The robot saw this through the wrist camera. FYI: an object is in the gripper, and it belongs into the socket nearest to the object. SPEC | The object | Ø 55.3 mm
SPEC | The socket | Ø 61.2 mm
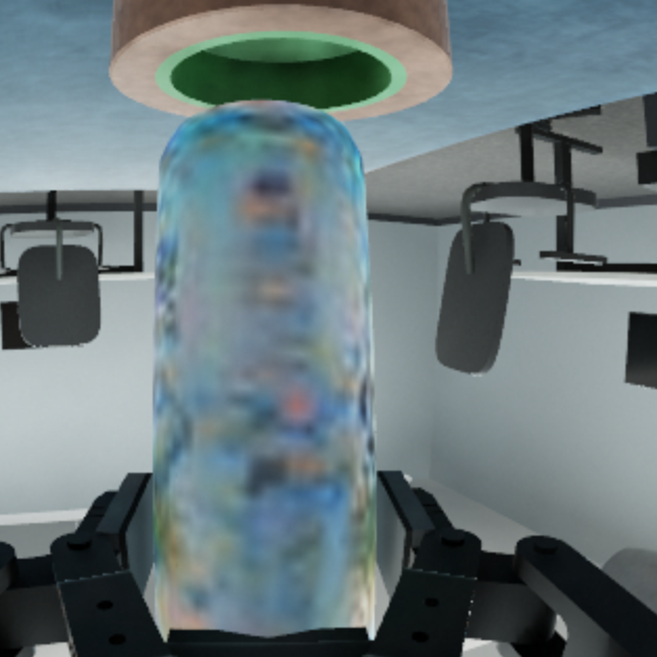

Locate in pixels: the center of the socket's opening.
(281, 80)

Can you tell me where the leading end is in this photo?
(260, 146)

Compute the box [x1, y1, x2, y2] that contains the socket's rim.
[170, 37, 391, 111]

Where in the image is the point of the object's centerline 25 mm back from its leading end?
(261, 229)

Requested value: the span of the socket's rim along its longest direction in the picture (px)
221

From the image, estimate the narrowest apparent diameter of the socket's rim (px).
73

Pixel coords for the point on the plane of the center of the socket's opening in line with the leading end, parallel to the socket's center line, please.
(260, 82)

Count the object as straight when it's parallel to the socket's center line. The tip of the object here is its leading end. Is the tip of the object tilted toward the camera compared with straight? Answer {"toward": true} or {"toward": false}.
{"toward": false}

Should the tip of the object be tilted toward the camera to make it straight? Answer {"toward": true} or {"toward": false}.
{"toward": true}

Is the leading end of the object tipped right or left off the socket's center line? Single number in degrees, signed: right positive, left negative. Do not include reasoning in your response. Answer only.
-1

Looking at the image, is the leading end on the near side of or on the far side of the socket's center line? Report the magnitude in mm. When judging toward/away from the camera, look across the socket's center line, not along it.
2 mm to the far side

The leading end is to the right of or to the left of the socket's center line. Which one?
Left

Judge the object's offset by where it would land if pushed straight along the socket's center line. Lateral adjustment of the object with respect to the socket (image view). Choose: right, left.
Right
